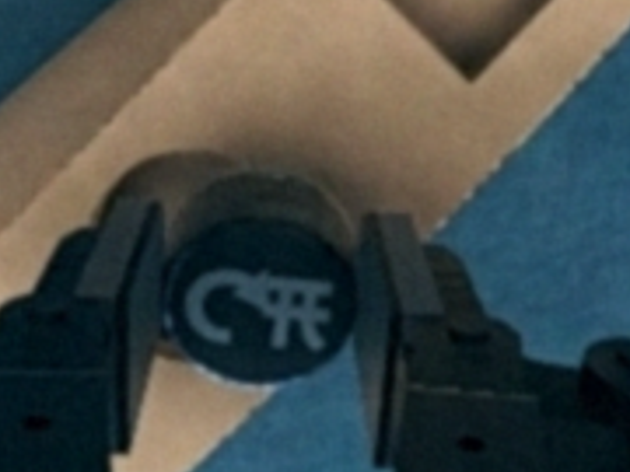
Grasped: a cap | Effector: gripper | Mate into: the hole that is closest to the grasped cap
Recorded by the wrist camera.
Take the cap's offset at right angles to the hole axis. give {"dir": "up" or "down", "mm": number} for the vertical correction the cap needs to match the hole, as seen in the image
{"dir": "down", "mm": 1.8}
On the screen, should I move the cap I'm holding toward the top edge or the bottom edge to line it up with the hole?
bottom
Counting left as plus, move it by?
11.4 mm
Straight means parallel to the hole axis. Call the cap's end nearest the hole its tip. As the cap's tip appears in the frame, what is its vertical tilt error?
Tip tilted up
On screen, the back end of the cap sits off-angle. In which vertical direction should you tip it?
Up
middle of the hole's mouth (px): (192, 257)
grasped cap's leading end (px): (260, 252)
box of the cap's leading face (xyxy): [165, 164, 355, 333]
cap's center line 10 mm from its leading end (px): (259, 281)
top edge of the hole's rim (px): (191, 149)
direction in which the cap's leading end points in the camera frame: [0.01, -0.28, 0.96]
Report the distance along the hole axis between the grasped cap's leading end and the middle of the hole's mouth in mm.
Hard to tell when looking along the axis: about 0 to 18 mm. A look from the side would help.
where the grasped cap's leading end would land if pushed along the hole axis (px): (260, 247)
